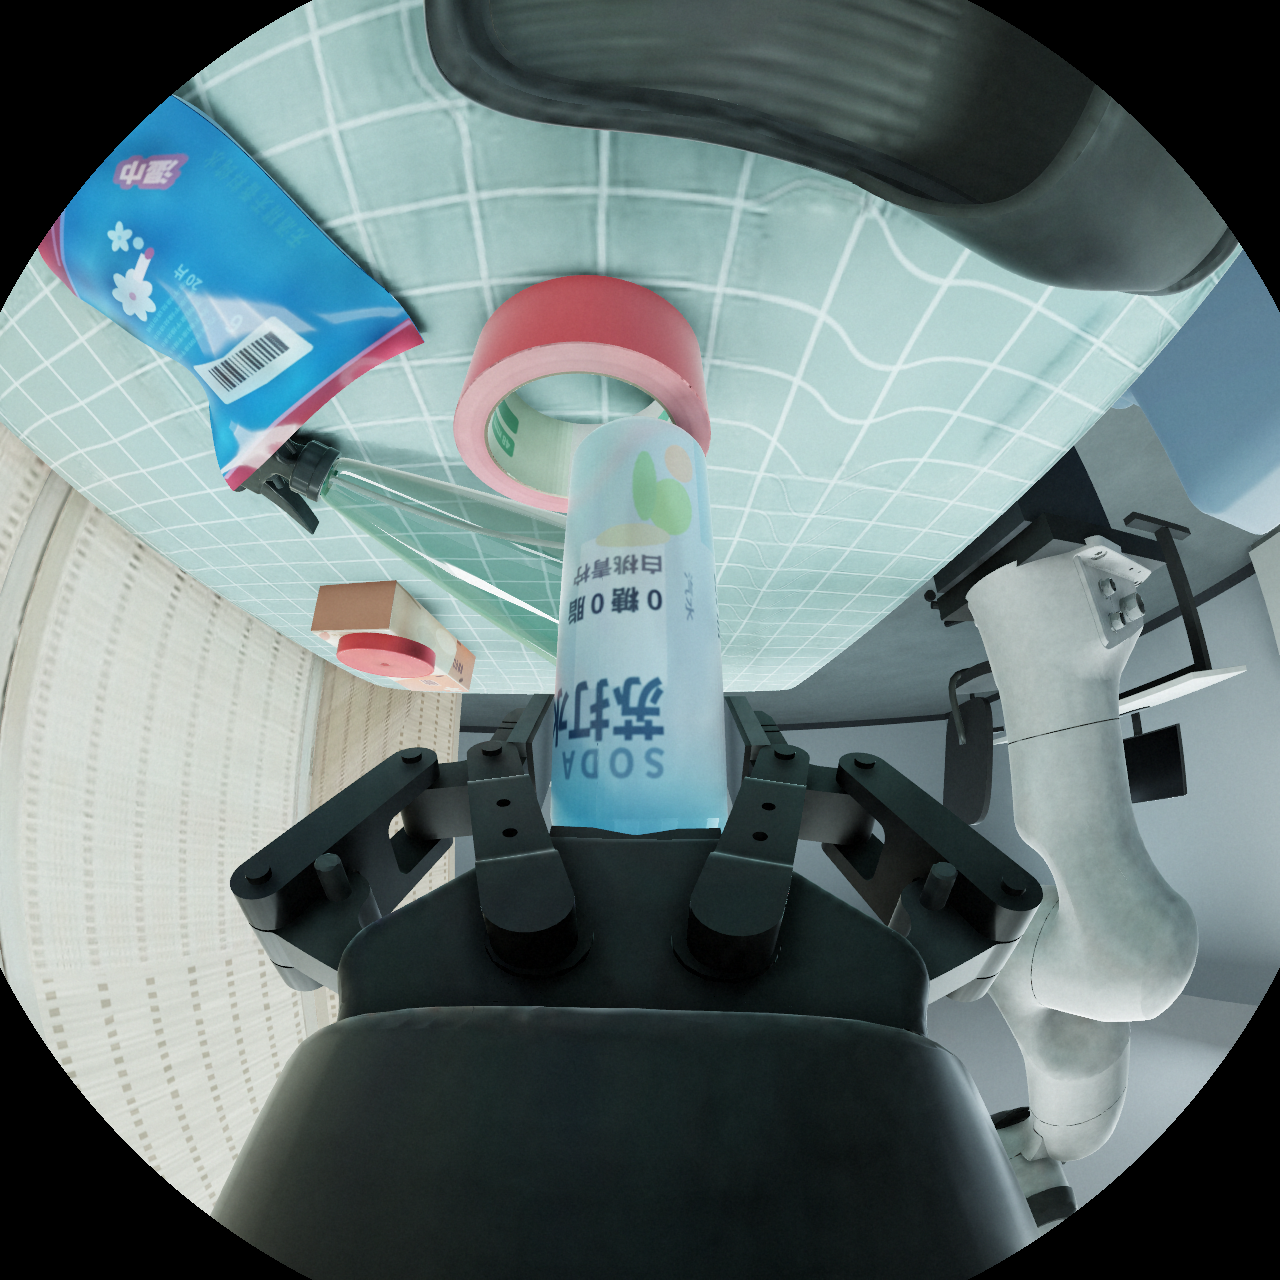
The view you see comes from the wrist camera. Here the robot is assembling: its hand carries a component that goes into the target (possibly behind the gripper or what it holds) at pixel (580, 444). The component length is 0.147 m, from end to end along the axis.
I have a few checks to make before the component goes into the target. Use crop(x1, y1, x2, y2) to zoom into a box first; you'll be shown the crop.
crop(340, 240, 1080, 980)
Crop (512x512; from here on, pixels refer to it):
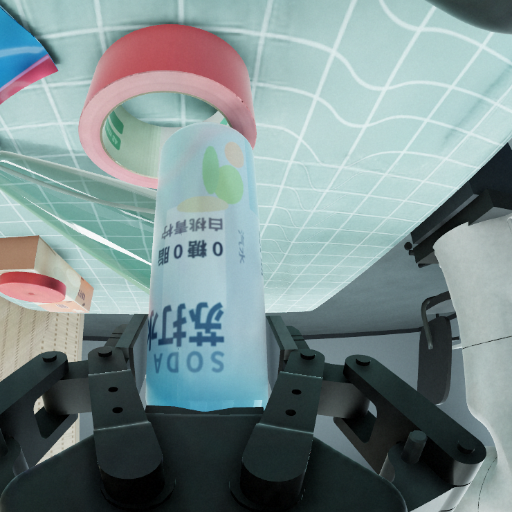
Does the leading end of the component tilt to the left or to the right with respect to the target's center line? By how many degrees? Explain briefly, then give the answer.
Leading end at (207, 147)
50 mm back along its center line: (206, 223)
If it were straight, that would be at (207, 224)
The difference has a component of 1.0 px to the left
At about 2.02 px/mm, that's 1.0 / 2.02 = 0.5 mm
Its back end leans asin(0.5 / 50) = 1° that way, so its leading end points to the right
Answer: 1 deg right
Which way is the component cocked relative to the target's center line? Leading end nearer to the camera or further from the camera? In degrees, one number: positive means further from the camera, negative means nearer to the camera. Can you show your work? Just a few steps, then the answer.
Leading end at (207, 147)
50 mm back along its center line: (206, 223)
If it were straight, that would be at (207, 224)
The difference has a component of 1.0 px nearer to the camera
At about 0.95 px/mm, that's 1.0 / 0.95 = 1.1 mm
Its back end leans asin(1.1 / 50) = 1° that way, so its leading end points further from the camera
Answer: +1
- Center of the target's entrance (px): (166, 141)
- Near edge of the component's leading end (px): (210, 120)
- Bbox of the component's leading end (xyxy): [168, 120, 245, 170]
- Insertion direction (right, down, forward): [-0.01, -0.94, 0.33]
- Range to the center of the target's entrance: 19.9 cm
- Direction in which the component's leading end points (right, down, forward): [0.00, -0.94, 0.35]
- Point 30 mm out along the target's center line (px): (163, 184)
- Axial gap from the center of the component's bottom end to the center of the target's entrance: 2.5 mm
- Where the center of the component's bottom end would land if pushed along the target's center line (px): (206, 144)
